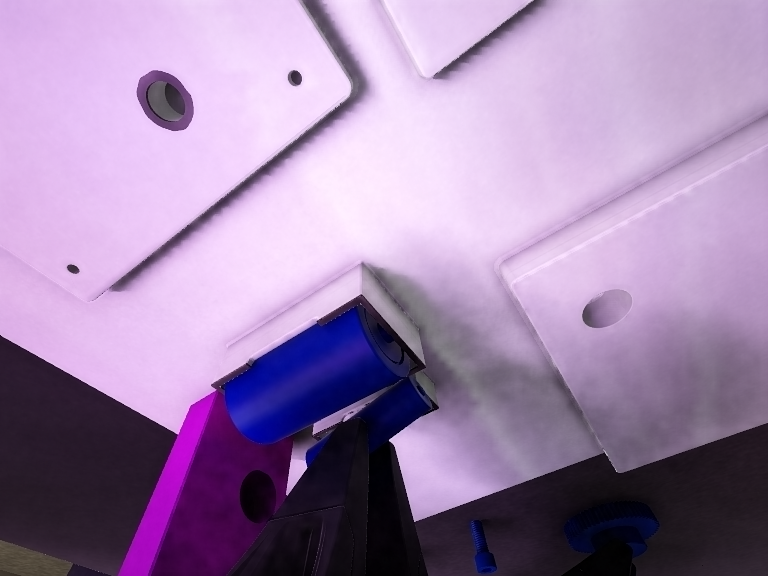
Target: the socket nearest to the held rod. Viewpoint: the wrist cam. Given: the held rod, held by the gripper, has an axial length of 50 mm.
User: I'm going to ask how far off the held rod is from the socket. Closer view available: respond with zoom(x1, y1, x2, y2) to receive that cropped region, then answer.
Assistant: zoom(220, 336, 460, 576)
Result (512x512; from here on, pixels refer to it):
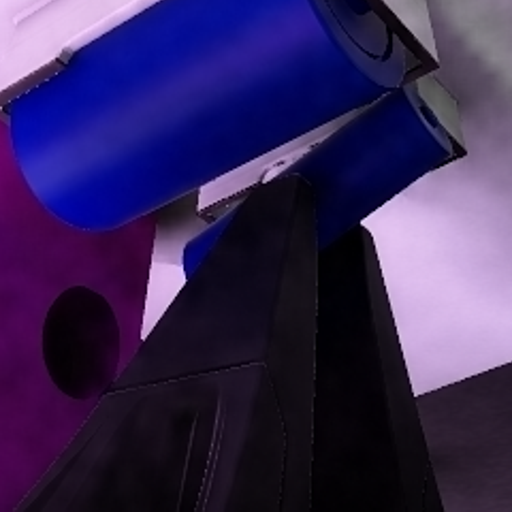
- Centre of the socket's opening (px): (83, 340)
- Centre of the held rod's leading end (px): (206, 280)
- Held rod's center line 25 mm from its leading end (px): (316, 198)
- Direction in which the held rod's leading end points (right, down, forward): [-0.78, 0.61, 0.09]
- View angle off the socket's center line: 45°
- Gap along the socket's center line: 30.3 mm
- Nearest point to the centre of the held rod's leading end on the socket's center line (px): (206, 283)
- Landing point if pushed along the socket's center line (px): (83, 337)

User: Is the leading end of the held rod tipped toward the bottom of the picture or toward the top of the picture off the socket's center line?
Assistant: Down

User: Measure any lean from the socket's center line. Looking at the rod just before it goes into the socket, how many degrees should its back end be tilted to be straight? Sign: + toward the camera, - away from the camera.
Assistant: +8°
